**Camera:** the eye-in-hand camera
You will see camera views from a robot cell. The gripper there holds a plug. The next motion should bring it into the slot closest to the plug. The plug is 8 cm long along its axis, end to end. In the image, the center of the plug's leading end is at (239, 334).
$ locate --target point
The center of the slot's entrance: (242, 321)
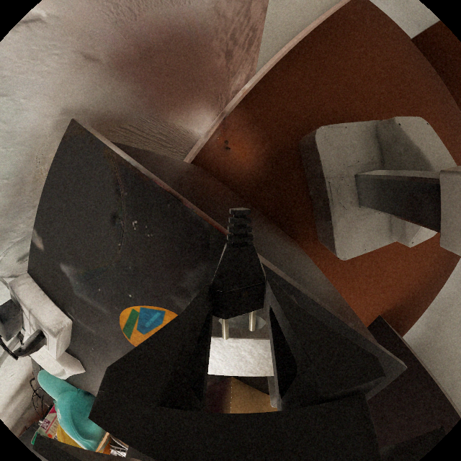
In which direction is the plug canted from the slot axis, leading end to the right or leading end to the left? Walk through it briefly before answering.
Leading end at (239, 334)
50 mm back along its center line: (239, 265)
If it were straight, that would be at (246, 266)
The difference has a component of 6.4 px to the left
At about 1.86 px/mm, that's 6.4 / 1.86 = 3.4 mm
Its back end leans asin(3.4 / 50) = 4° that way, so its leading end points to the right
So: right

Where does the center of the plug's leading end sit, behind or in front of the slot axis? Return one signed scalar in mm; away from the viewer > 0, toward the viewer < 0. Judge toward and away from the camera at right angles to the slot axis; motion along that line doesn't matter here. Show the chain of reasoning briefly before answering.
Leading end at (239, 334), slot at (242, 321)
Gap along the axis ≈ 3.4 mm
Pushed straight in, it lands at (238, 338)
Its miss has a component of 16.9 px toward the viewer
Scale that way ≈ 0.93 px/mm
Offset = 16.9 / 0.93 = 18.2 mm
So: -18.2

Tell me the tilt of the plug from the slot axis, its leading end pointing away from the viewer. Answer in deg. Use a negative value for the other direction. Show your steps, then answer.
Leading end at (239, 334)
50 mm back along its center line: (239, 265)
If it were straight, that would be at (246, 266)
The difference has a component of 0.7 px away from the viewer
At about 0.76 px/mm, that's 0.7 / 0.76 = 0.9 mm
Its back end leans asin(0.9 / 50) = 1° that way, so its leading end points toward the viewer
So: -1
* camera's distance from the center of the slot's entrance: 15.4 cm
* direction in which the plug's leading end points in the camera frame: [0.01, 0.97, 0.22]
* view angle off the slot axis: 50°
